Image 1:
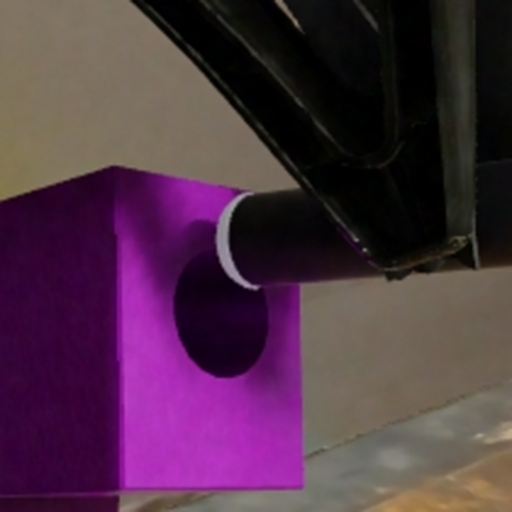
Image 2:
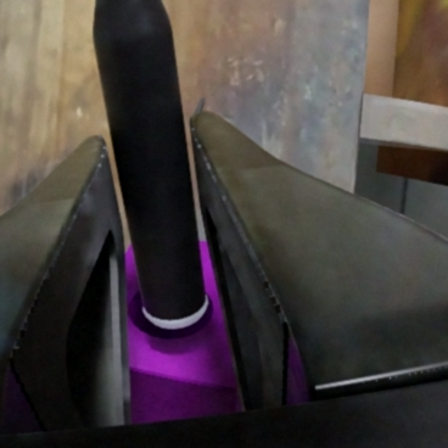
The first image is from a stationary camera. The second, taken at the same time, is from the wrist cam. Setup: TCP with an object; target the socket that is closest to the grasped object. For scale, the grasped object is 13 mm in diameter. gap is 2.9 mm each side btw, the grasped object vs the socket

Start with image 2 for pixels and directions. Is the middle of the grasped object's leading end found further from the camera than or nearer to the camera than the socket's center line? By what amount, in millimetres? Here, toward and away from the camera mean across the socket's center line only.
nearer, 10 mm
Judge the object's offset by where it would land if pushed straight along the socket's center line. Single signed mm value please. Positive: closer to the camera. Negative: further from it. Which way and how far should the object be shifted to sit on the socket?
-10
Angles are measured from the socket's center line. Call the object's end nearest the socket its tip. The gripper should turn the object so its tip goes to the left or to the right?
So the tip goes to the left.
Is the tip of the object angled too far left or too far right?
Too far right
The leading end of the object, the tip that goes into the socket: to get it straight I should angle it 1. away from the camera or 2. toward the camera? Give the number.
1
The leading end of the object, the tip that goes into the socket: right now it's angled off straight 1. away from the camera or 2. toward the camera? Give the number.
2
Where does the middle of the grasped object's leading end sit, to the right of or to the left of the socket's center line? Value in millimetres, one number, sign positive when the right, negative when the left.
1
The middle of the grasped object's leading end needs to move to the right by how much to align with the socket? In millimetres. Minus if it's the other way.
-1
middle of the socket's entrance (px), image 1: (222, 313)
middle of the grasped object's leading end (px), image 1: (237, 242)
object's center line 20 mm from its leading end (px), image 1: (355, 230)
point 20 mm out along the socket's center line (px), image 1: (323, 296)
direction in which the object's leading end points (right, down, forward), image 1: [-0.76, -0.03, 0.65]
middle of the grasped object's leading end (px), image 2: (176, 313)
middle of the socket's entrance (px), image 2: (170, 308)
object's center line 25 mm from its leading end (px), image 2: (159, 207)
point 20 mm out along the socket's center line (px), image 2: (168, 236)
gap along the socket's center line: 8 mm
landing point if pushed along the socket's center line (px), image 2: (177, 339)
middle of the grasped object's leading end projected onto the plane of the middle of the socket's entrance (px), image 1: (200, 250)
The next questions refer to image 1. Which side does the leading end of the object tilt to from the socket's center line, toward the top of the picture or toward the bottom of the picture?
up
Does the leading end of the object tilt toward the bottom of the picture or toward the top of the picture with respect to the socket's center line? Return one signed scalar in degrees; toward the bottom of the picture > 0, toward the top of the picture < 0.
-5
